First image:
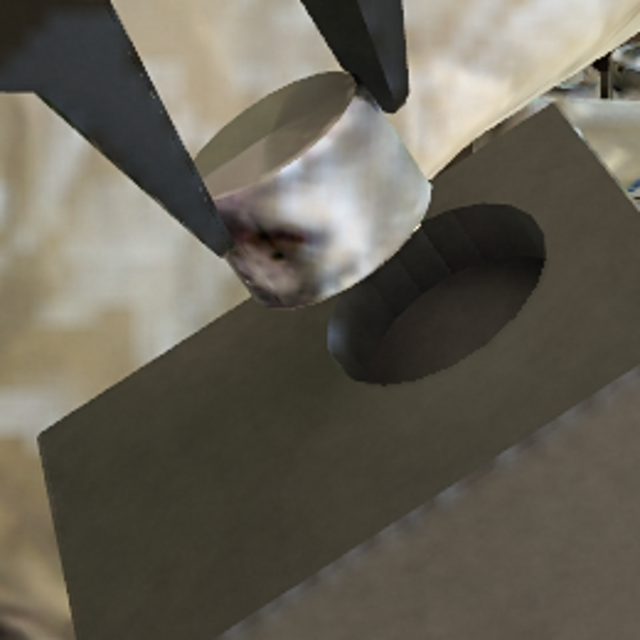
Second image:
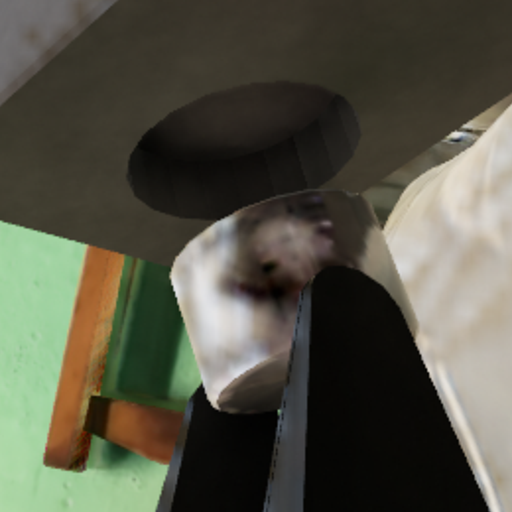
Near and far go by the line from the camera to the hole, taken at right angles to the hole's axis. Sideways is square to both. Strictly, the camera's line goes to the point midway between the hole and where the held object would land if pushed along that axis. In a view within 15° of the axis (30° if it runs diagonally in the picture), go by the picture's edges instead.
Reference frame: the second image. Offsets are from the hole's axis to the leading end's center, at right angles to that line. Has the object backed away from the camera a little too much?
No
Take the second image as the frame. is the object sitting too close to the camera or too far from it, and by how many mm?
too close to the camera, 6.1 mm
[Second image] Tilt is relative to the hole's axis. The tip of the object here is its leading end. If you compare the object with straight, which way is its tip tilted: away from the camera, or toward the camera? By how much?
Toward the camera, 6 degrees
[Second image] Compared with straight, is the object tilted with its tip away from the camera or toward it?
It's tilted with its tip toward the camera.
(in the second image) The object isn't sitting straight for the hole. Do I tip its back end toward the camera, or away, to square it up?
Toward
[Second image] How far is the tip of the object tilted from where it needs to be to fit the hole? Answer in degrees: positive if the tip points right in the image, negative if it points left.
-5°
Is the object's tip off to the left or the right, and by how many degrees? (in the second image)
The left, 5°
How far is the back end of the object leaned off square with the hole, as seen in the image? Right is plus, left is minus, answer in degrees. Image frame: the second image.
5°
